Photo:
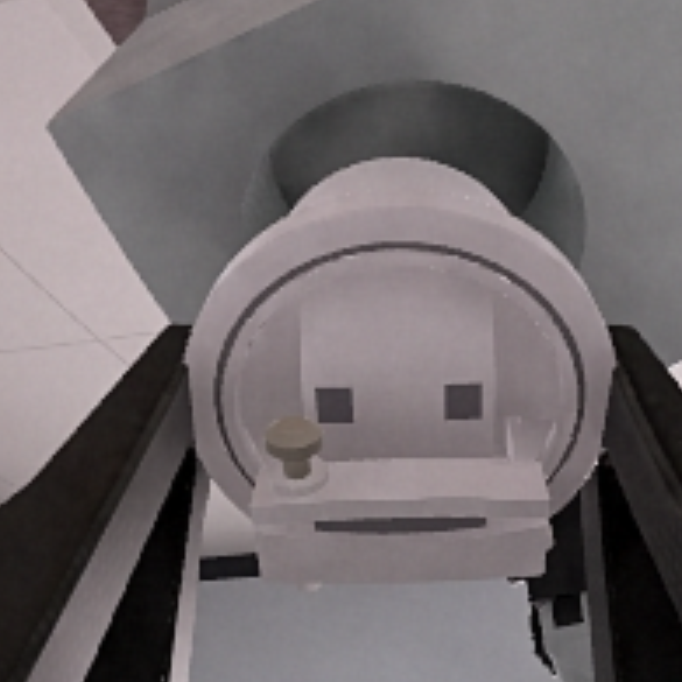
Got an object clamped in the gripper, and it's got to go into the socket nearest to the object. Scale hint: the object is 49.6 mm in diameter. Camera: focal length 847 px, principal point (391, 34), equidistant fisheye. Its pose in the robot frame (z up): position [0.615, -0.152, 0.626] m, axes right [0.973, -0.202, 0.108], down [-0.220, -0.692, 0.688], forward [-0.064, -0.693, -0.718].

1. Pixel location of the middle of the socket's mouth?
(413, 243)
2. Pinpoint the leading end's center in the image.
(399, 278)
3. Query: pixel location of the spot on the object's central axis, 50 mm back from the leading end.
(400, 473)
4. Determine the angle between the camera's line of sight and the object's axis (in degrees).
23.6°
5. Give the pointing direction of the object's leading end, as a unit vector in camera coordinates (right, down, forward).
[0.01, -0.12, 0.99]
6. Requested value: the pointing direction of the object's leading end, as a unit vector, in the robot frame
[-0.03, -0.60, -0.80]
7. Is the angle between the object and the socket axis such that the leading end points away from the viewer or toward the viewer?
Away
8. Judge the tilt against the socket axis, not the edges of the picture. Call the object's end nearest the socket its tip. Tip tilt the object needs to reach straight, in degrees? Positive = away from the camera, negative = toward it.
-9.9°
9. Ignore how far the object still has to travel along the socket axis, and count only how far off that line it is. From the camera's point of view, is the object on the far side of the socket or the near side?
The far side
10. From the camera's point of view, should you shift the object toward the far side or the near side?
The near side
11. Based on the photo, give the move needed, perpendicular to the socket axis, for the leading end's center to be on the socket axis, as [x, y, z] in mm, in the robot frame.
[3.0, 2.4, -1.2]
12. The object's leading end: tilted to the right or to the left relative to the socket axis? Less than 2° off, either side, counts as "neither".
neither
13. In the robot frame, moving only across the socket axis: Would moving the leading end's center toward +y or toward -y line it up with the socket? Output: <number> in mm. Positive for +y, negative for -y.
+2
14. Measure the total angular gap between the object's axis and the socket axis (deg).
9.9°
